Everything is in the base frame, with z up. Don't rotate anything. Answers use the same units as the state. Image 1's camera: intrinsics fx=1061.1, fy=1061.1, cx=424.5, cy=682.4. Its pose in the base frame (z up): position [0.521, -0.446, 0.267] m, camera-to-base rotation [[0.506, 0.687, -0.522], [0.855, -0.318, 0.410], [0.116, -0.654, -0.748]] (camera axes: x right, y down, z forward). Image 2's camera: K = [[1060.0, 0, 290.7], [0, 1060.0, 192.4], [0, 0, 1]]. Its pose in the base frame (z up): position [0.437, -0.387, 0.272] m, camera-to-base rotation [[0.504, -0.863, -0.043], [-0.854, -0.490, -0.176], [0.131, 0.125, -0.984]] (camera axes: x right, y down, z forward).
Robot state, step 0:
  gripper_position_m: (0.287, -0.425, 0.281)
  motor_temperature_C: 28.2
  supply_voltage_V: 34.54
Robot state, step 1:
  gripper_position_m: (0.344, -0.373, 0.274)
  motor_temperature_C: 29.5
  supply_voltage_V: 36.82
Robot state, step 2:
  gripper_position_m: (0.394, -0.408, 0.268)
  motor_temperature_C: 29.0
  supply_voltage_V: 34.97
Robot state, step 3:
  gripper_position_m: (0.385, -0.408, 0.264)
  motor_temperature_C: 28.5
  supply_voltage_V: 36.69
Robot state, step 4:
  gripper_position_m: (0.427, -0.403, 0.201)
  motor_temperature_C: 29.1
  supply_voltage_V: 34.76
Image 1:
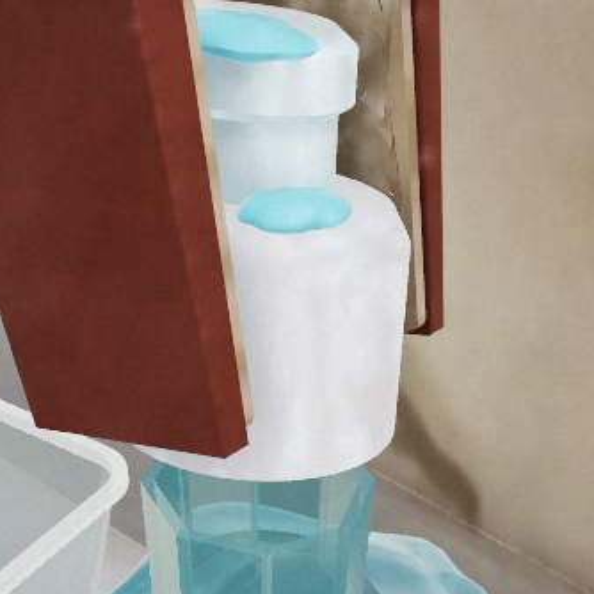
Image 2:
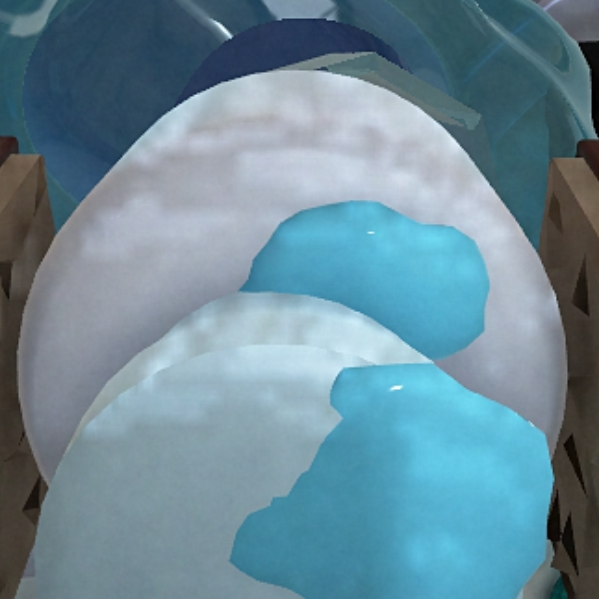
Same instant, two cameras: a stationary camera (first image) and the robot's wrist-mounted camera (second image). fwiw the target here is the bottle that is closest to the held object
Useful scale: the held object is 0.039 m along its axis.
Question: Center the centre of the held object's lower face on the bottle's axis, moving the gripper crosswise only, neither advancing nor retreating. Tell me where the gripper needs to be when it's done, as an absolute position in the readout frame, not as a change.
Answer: (0.433, -0.405, 0.201)
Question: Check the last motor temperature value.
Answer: 29.1 C
